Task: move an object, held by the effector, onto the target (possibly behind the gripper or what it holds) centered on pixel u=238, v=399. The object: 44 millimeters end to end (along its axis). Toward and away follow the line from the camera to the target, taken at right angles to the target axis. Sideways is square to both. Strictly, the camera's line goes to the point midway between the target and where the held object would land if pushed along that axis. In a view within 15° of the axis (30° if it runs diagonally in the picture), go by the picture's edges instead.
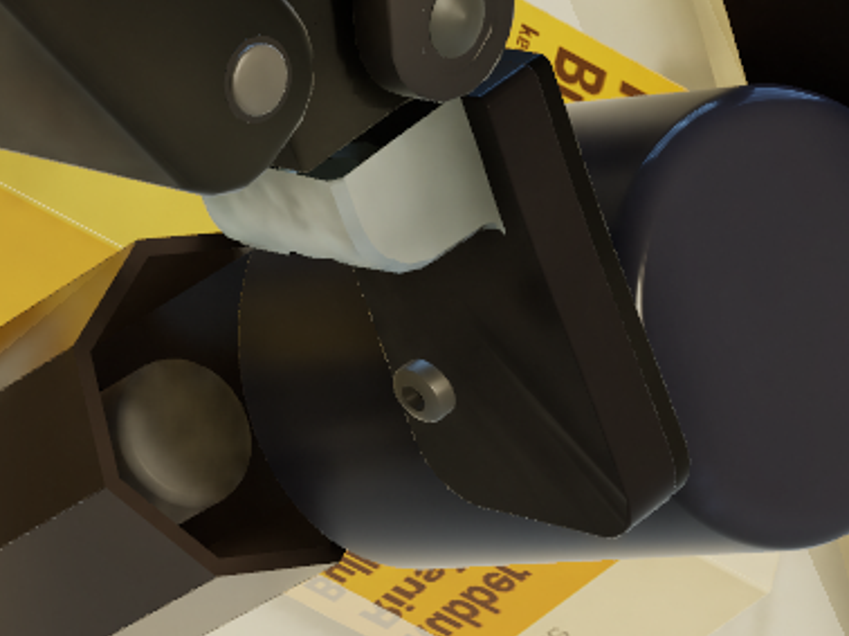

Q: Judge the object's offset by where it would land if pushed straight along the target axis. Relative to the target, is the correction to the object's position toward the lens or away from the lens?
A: Toward the lens
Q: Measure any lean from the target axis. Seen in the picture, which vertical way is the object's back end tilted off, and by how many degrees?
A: Down, 16°
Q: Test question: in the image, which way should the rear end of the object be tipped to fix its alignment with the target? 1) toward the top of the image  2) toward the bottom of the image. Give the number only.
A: 1
